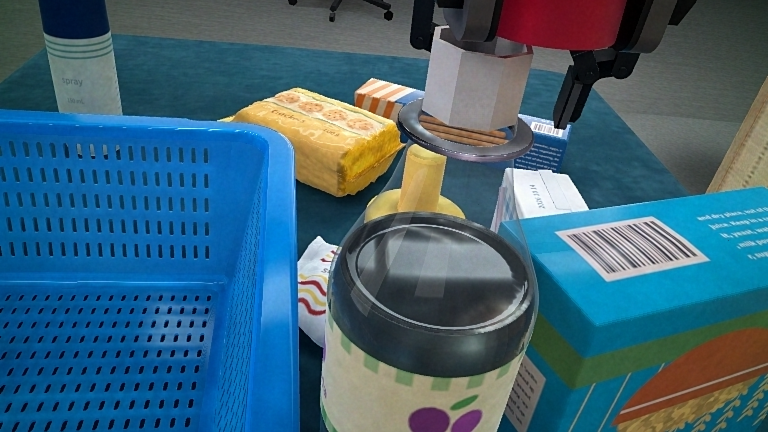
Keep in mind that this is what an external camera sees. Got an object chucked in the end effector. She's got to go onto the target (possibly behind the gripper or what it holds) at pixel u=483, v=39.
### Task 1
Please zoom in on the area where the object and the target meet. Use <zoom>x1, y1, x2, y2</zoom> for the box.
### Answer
<zoom>400, 0, 740, 340</zoom>
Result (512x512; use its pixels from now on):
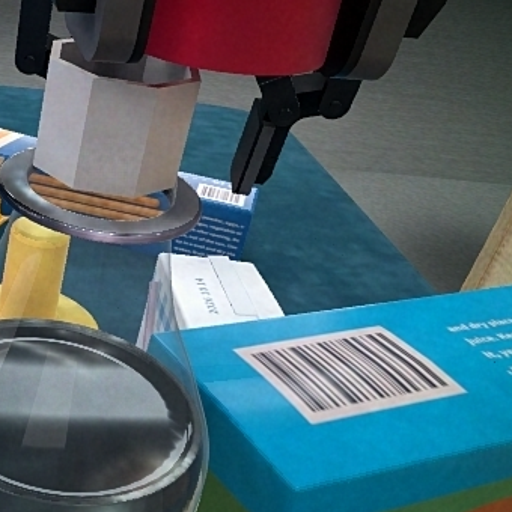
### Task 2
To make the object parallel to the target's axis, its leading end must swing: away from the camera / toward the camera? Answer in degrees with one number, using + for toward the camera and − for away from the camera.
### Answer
-1
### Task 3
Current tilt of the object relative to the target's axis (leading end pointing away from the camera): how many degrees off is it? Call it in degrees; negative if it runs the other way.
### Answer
-1
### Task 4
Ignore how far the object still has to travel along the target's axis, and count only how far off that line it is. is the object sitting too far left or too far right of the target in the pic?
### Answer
too far right
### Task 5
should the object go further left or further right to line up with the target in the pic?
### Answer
further left
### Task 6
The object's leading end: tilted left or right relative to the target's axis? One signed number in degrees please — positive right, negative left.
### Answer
+2
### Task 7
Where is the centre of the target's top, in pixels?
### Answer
[125, 60]
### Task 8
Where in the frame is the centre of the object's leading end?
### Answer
[219, 44]
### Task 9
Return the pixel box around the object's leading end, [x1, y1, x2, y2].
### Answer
[118, 18, 324, 75]
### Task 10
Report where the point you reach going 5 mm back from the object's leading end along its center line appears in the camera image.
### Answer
[226, 8]
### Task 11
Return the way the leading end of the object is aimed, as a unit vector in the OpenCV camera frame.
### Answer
[-0.07, 0.84, 0.53]
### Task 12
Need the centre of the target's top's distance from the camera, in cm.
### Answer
14.5 cm
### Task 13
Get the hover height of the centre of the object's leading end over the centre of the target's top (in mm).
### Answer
5
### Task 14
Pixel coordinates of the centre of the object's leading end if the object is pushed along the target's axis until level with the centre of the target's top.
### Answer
[209, 80]
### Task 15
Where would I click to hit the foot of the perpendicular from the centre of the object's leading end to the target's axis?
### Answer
[132, 24]
